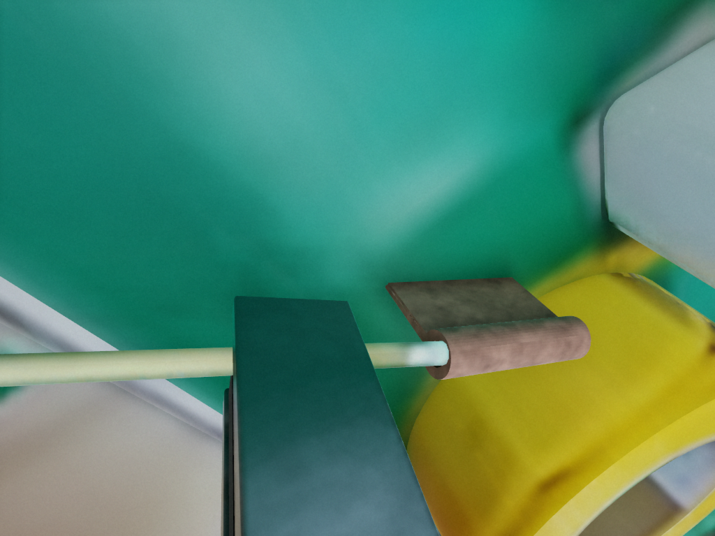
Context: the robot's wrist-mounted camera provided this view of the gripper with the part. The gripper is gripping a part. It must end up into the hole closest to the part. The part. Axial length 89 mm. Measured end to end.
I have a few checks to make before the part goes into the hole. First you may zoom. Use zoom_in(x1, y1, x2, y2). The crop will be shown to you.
zoom_in(350, 270, 510, 430)
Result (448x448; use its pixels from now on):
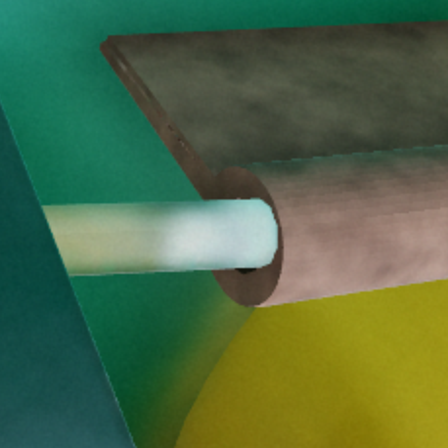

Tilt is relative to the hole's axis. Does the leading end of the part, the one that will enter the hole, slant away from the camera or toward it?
toward

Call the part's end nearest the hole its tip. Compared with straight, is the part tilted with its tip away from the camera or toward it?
It's tilted with its tip toward the camera.

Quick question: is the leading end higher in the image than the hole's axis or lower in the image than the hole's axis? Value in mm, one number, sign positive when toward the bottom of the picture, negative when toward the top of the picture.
-0.1

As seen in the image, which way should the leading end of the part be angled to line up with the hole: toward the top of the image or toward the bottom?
top

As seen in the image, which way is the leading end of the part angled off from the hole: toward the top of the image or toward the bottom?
bottom

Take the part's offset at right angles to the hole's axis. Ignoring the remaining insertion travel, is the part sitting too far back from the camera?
No.

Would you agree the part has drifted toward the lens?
Yes
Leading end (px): [260, 232]
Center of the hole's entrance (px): [240, 236]
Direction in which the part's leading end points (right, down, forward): [0.94, 0.03, 0.34]
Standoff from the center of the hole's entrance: 1.6 mm
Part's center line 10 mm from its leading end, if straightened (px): [153, 246]
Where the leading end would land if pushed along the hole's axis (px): [276, 230]
